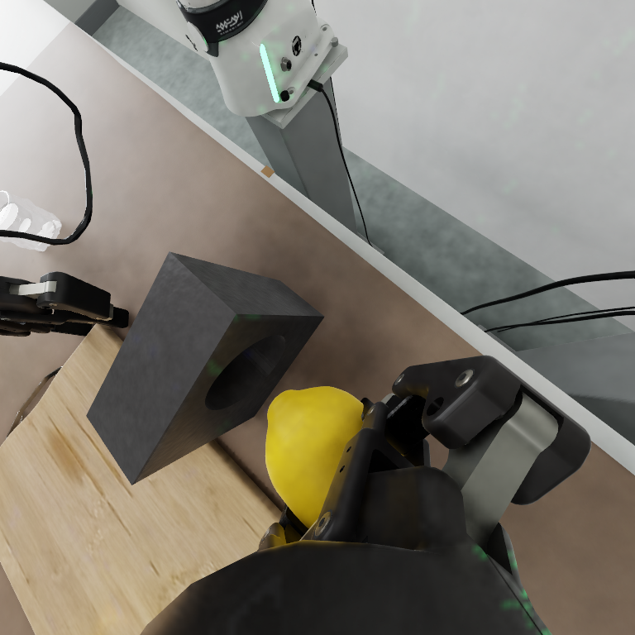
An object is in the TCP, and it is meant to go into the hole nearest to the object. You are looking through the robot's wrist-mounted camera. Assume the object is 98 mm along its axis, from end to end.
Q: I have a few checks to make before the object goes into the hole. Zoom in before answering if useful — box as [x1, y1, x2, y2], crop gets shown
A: [70, 240, 370, 540]
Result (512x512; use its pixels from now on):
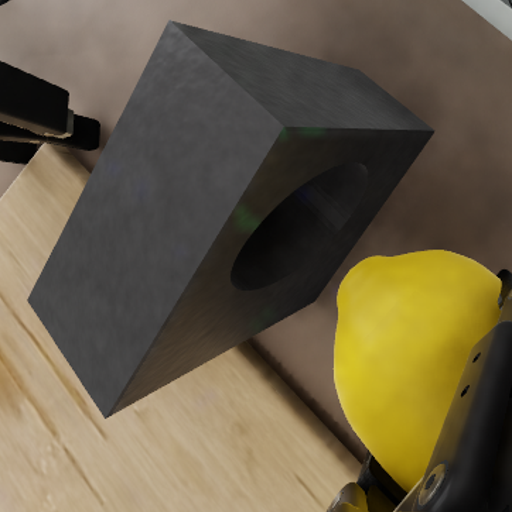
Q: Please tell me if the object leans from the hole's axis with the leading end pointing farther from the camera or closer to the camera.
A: Closer
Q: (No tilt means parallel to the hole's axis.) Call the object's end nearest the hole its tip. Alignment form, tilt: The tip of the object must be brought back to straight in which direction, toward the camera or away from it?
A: The tip must be brought back 10° away from the camera.
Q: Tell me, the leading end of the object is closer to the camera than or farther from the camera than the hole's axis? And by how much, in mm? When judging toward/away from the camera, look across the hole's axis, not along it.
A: 24.3 mm closer
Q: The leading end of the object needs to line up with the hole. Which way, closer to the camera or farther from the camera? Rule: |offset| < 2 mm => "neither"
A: Farther
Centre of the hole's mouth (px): [306, 227]
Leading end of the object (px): [350, 269]
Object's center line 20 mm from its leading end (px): [393, 314]
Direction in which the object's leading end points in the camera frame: [-0.72, -0.67, 0.15]
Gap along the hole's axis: 30.4 mm
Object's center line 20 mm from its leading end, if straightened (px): [394, 313]
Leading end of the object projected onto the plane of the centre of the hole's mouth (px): [290, 209]
